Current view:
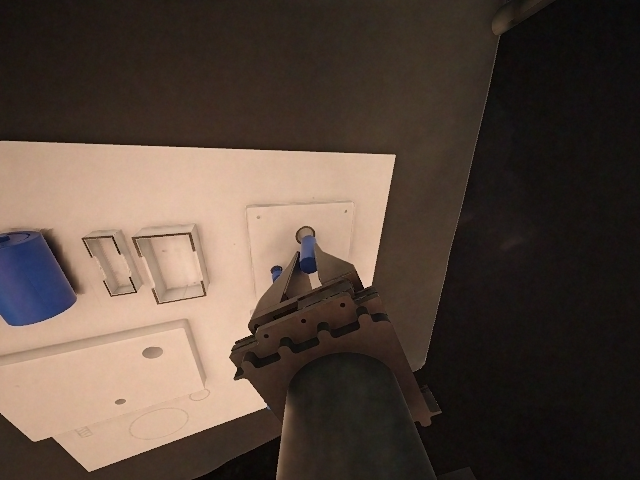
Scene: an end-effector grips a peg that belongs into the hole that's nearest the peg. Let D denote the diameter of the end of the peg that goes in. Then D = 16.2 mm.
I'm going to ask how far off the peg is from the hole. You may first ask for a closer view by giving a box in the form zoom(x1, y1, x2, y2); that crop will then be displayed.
zoom(270, 180, 370, 280)
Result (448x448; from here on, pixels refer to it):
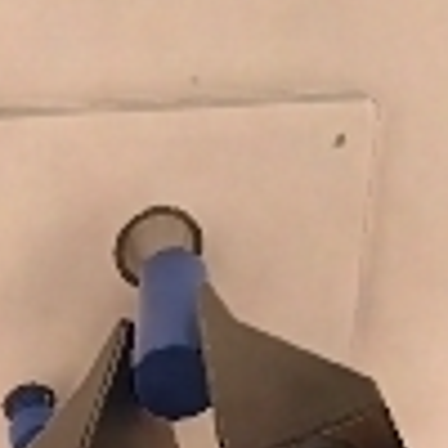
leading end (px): x=174, y=279
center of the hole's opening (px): x=159, y=249
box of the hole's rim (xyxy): [123, 215, 193, 282]
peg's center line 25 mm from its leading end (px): x=175, y=325
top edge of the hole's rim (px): x=158, y=215
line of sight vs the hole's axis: 29 degrees
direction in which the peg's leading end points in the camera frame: [-0.06, -0.37, 0.93]
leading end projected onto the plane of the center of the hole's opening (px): x=167, y=268

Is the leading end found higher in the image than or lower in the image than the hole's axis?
lower

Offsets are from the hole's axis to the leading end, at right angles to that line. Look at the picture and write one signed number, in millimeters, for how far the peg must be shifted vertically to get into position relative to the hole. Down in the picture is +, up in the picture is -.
-5.4 mm

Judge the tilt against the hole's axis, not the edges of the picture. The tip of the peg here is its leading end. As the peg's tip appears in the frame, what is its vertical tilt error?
Tip tilted down

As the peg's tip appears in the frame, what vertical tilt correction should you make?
Tip tilted up

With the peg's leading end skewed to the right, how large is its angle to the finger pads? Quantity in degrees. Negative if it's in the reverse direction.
0

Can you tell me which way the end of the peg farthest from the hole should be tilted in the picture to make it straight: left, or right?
Right

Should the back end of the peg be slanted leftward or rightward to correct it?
It should be slanted rightward.
